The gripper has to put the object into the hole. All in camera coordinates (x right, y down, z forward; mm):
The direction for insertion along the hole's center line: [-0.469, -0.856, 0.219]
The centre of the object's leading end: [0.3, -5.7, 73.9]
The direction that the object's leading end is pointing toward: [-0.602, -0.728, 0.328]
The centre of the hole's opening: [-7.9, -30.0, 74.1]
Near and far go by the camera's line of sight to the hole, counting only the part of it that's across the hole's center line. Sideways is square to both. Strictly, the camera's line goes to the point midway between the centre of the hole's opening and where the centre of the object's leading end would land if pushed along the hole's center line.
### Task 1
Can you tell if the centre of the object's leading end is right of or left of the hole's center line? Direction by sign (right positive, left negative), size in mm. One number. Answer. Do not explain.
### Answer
-4.9

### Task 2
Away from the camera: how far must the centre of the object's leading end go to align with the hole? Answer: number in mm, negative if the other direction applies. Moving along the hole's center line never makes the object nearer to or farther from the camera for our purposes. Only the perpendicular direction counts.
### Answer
-5.0

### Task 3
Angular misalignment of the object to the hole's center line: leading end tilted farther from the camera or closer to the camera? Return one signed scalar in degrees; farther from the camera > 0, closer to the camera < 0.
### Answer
6.0

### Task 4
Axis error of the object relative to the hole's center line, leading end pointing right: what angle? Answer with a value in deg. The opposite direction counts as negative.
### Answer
-10.8
